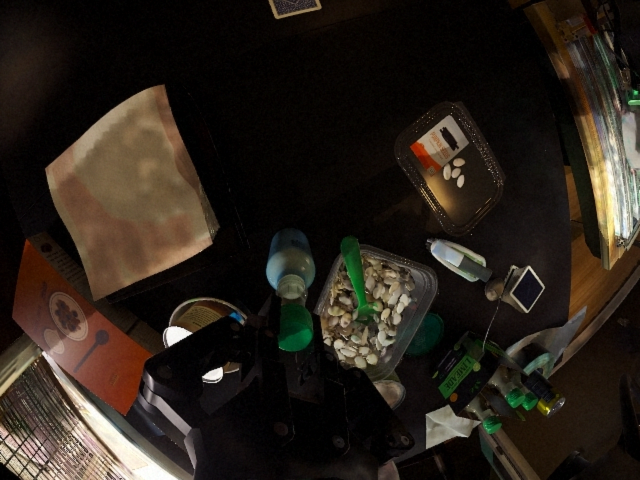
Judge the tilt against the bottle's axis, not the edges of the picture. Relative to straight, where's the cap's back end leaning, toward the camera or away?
It's leaning away from the camera.

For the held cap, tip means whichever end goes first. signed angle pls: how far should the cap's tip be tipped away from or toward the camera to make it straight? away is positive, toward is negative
+5°

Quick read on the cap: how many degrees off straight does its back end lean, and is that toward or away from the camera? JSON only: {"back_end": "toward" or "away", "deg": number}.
{"back_end": "away", "deg": 5}

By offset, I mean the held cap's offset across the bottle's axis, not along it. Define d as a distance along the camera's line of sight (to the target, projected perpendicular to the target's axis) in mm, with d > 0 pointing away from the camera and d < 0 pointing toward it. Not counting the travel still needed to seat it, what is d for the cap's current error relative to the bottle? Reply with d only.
-4

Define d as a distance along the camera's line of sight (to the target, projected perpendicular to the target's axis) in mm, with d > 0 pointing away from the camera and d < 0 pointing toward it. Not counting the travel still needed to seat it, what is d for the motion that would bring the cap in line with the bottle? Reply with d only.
4
